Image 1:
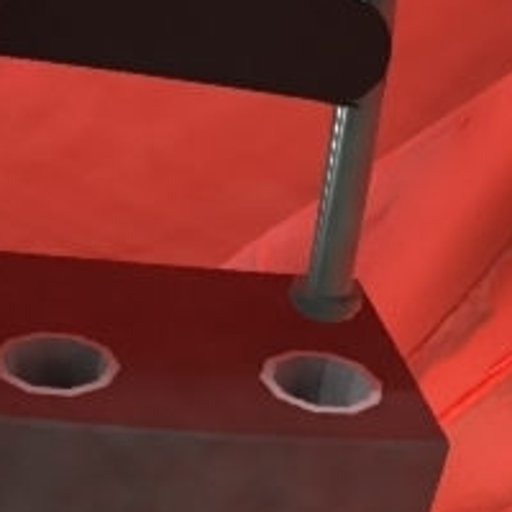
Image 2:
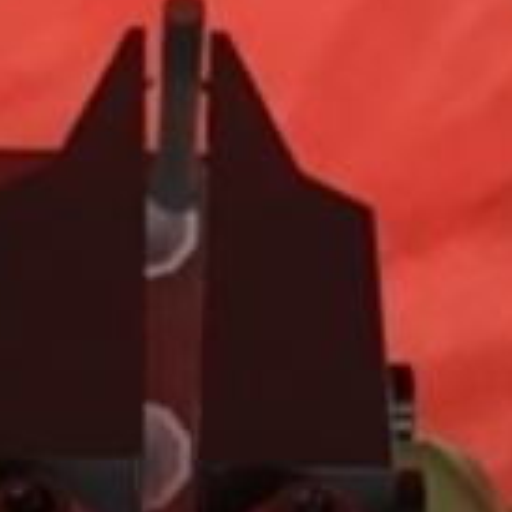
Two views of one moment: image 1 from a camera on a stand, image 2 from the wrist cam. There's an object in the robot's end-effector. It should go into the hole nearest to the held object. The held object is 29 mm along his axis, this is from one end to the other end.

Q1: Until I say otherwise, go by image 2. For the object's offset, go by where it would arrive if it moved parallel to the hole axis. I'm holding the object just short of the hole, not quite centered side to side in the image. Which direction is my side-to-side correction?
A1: Leftward.
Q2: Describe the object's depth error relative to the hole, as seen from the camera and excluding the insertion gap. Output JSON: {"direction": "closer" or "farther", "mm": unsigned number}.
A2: {"direction": "closer", "mm": 2}
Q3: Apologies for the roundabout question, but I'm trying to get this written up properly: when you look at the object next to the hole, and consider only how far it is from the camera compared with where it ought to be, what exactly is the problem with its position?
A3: It's too close to the camera
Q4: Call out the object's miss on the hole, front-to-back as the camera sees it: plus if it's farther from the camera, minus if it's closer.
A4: -2 mm
